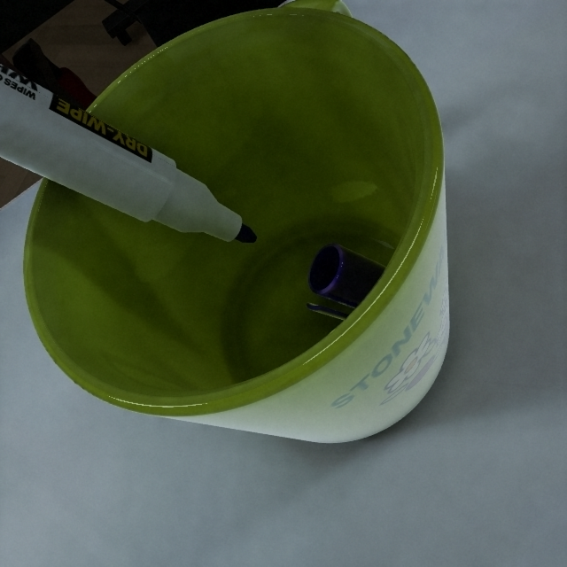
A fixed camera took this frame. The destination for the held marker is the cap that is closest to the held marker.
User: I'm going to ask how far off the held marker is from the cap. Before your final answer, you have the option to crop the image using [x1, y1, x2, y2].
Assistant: [130, 150, 380, 400]
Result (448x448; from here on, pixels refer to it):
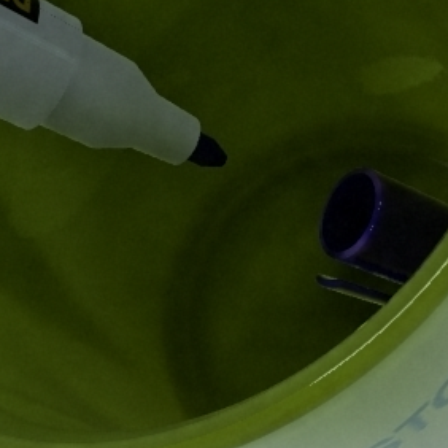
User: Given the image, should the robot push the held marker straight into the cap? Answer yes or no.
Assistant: No. Tilt the held marker's back end 3.5° down in the image and 8.0° away from the camera, pivoting on its leading end. Then slide it straight in.
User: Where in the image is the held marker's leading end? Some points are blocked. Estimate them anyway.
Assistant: (225, 161)
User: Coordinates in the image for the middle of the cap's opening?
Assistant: (348, 212)
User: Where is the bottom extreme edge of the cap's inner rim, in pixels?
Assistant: (331, 250)
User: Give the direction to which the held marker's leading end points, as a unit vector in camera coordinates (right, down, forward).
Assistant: [0.73, 0.32, 0.61]
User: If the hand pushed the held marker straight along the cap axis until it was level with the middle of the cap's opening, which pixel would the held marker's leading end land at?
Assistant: (348, 212)
